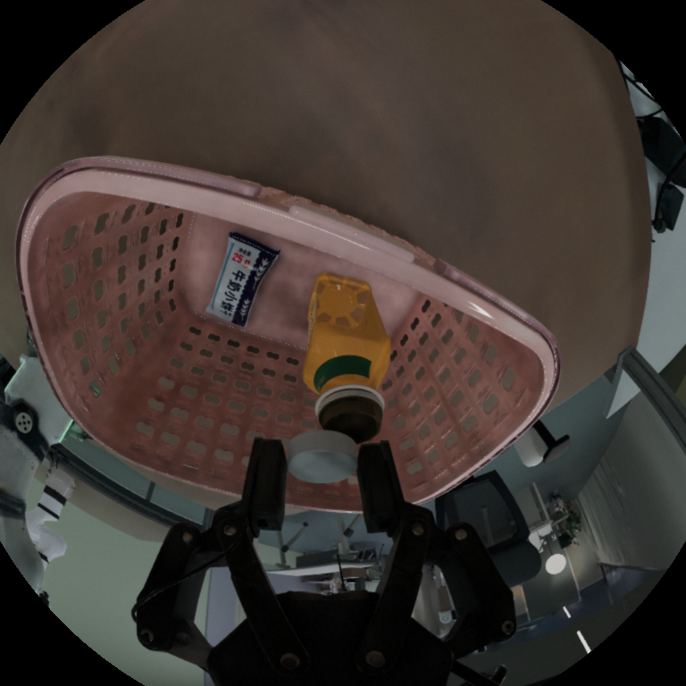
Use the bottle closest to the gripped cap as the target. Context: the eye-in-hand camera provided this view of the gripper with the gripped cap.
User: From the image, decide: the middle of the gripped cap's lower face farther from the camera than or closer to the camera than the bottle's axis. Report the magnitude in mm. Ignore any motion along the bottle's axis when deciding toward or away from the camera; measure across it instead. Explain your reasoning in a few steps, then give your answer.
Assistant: Leading end at (322, 449), bottle at (352, 429)
Gap along the axis ≈ 8.6 mm
Pushed straight on, it lands at (321, 437)
Its miss has a component of 6.0 px farther from the camera
Scale that way ≈ 0.97 px/mm
Offset = 6.0 / 0.97 = 6.2 mm
=> farther, 6.2 mm
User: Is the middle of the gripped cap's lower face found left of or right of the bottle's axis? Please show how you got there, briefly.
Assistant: Leading end at (322, 449), bottle at (352, 429)
Gap along the axis ≈ 8.6 mm
Pushed straight on, it lands at (321, 437)
Its miss has a component of 30.6 px left
Scale that way ≈ 1.75 px/mm
Offset = 30.6 / 1.75 = 17.5 mm
=> left
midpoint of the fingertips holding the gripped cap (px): (321, 449)
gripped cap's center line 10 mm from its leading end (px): (322, 464)
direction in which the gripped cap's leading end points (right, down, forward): [-0.07, -0.58, 0.81]
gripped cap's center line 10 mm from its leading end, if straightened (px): (322, 465)
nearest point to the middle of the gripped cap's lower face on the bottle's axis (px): (353, 442)
